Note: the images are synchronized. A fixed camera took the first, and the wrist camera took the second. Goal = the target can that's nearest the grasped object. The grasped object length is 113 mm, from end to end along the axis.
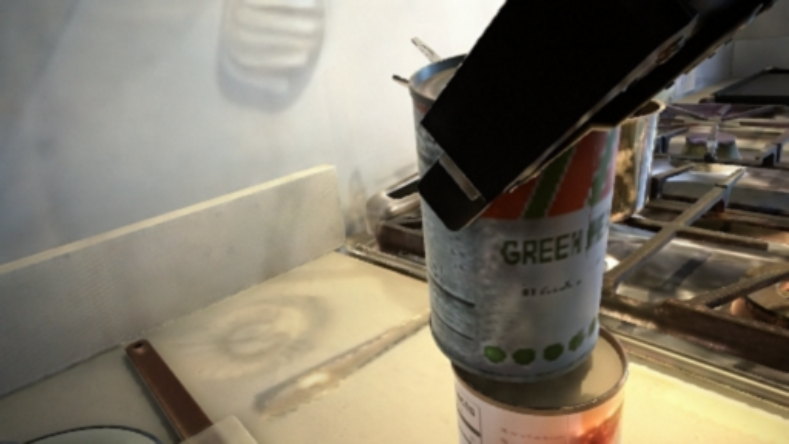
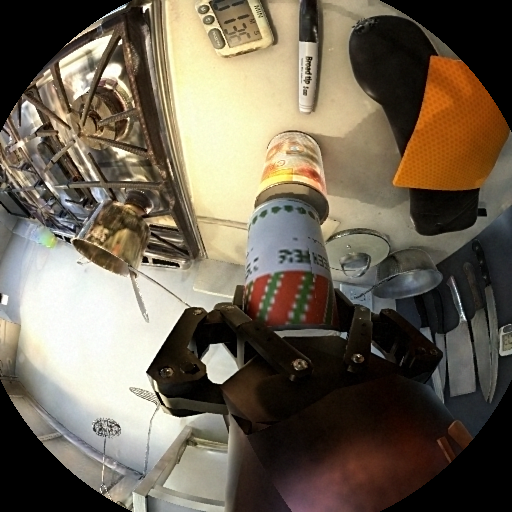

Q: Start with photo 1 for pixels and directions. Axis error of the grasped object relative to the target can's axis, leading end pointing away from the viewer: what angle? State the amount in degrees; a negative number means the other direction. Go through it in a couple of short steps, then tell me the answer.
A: If it were straight, the grasped object would be seen about 58° from end-on
It's seen about 49° from end-on
Its back end leans 58 - 49 = 9° toward the viewer, so its leading end points away from the viewer
Answer: 9

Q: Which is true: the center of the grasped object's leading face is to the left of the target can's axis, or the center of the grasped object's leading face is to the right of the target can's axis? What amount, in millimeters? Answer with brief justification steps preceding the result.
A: Leading end at [511, 320], target can at [535, 351]
Gap along the axis ≈ 8.1 mm
Pushed straight on, it lands at [511, 335]
Its miss has a component of 23.5 px to the left
Scale that way ≈ 2.28 px/mm
Offset = 23.5 / 2.28 = 10.3 mm
Answer: 10.3 mm left

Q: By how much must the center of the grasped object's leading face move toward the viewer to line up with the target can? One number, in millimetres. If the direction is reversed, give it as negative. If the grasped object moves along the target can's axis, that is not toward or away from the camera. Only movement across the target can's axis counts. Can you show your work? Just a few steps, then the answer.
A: Photo 1: leading end at [511, 320], target can at [535, 351]
Photo 2: leading end at [283, 226], target can at [291, 211]
Let g be the gap along the axis, d the offset away from photo 1's camera, and s the offset to the right in photo 1
s ≈ -10.3 mm
In photo 1 it looks 13.3 mm out along the axis: 0.82 g + 0.57 d + 0.01 s = 13.3
In photo 2 it looks -6.9 mm across the axis (right is positive): -0.92 d - 0.4 s = -6.9
Solving: g = 8.0 mm, d = 12.0 mm
Answer: 12.0

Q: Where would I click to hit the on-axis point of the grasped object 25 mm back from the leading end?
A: [511, 276]

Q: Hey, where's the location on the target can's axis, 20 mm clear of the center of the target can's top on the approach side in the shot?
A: [534, 311]

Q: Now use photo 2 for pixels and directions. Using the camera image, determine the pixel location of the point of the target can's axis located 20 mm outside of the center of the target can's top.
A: [290, 227]

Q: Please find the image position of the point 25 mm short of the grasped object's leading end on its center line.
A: [285, 245]

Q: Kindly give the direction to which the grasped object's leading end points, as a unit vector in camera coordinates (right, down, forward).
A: [0.03, -0.82, 0.57]

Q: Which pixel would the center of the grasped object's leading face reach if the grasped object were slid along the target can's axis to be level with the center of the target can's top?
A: [284, 220]
